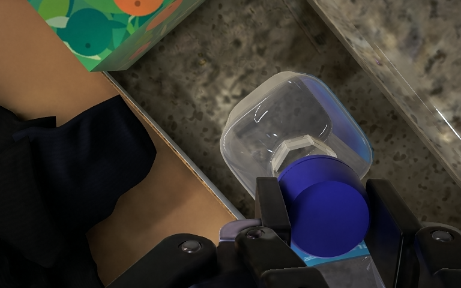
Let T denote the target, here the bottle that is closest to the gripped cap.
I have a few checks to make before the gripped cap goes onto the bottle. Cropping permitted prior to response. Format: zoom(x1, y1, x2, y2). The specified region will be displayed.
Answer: zoom(230, 70, 380, 220)
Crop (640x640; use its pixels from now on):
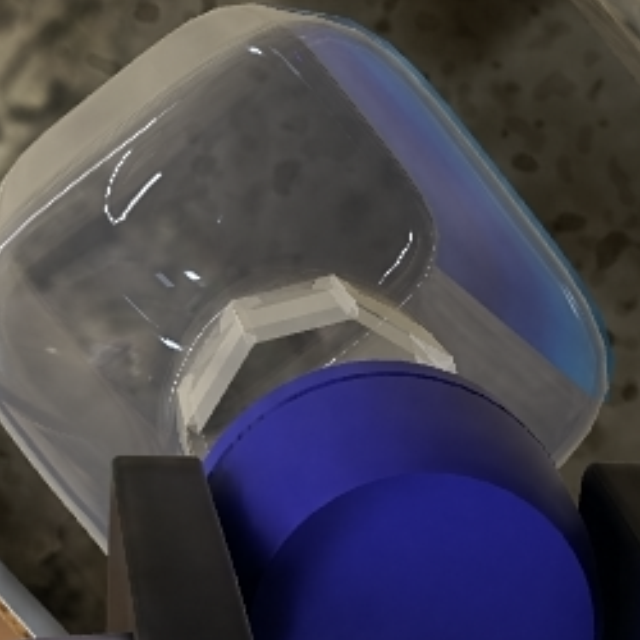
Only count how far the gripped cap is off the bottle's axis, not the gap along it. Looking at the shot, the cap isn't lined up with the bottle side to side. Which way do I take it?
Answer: Left
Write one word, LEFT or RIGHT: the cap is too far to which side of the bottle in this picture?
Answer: RIGHT
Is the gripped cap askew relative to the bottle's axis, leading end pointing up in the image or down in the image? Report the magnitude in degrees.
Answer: 3.3 degrees up
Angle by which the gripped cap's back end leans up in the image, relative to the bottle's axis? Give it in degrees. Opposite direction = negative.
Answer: -3.3
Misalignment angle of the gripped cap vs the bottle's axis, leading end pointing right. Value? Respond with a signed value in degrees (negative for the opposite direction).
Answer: -2.2
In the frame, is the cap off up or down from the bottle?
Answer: down
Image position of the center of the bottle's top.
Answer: x=332, y=447
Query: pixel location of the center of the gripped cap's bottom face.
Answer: x=371, y=543
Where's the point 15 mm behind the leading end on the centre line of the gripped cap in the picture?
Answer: x=404, y=607
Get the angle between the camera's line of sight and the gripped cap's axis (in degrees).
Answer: 20.8
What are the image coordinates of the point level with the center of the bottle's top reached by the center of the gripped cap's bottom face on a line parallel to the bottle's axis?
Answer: x=347, y=495
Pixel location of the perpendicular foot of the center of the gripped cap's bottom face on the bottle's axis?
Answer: x=355, y=491
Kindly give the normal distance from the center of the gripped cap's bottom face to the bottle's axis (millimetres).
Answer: 5
